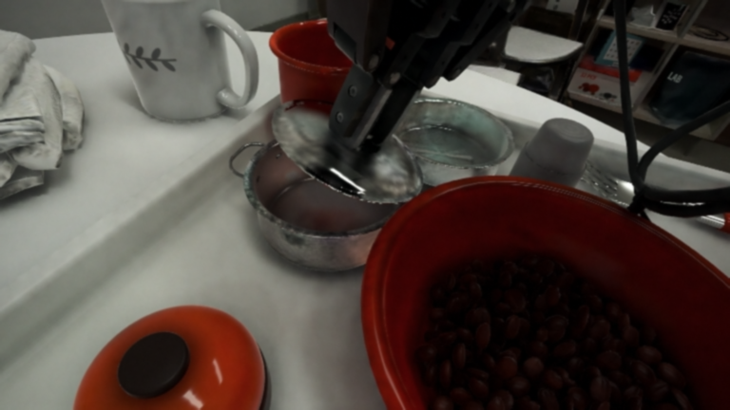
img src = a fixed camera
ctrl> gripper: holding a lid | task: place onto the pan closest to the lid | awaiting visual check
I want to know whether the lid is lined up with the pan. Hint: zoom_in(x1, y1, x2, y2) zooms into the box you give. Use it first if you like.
zoom_in(130, 10, 530, 410)
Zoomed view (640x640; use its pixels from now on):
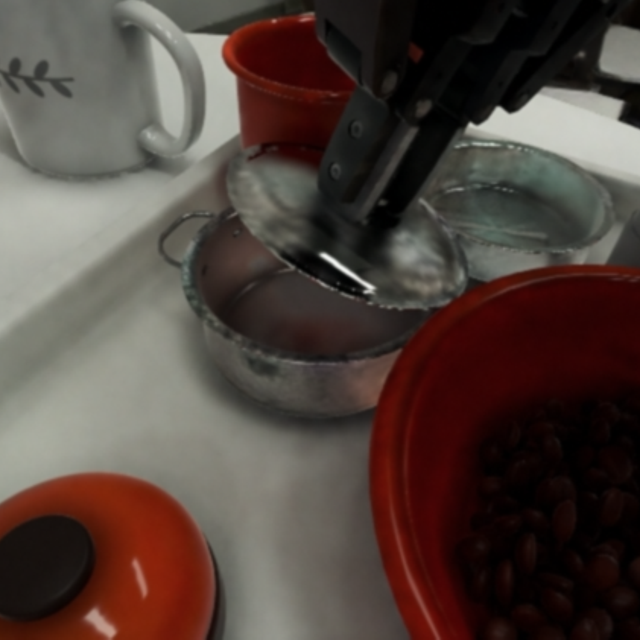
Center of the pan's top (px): (321, 261)
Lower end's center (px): (354, 218)
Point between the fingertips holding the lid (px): (361, 198)
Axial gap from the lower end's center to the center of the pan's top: 18.4 mm
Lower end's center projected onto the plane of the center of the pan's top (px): (351, 259)
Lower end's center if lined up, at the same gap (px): (322, 220)
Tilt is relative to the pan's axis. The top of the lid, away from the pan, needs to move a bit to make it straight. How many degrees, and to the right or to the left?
20° to the left
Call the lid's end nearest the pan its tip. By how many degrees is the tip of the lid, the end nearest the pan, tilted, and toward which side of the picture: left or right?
20° to the left
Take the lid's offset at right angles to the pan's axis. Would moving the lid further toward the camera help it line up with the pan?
Yes
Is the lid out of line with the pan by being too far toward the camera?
No
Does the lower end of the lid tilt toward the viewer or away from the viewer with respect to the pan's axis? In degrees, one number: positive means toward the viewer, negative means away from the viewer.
4
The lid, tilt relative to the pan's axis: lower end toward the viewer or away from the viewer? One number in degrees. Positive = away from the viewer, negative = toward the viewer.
-4
